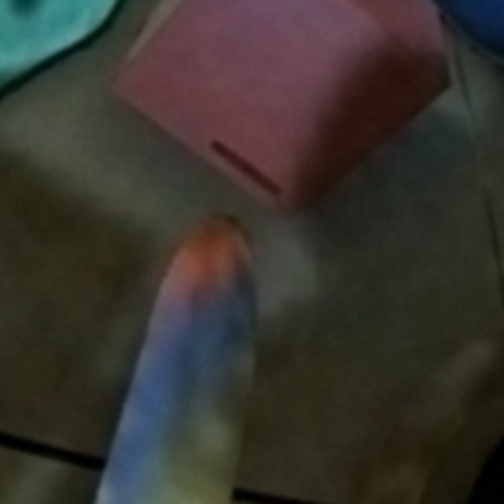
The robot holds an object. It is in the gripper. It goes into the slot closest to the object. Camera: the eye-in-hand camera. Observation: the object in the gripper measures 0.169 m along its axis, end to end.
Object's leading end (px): (230, 225)
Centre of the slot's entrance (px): (246, 168)
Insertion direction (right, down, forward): [0.23, -0.57, 0.79]
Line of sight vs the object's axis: 40 degrees
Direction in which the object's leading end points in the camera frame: [0.21, -0.57, 0.79]
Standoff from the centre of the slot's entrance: 12.7 mm
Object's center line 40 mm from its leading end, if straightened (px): (179, 418)
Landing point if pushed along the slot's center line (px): (242, 180)
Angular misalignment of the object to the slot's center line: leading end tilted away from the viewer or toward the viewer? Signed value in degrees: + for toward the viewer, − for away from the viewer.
0
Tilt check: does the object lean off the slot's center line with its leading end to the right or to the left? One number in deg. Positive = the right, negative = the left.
-1
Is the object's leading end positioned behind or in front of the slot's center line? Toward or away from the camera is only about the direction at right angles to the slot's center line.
Behind
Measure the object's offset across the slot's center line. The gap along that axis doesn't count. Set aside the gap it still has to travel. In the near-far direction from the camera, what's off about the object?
It's too far from the camera.
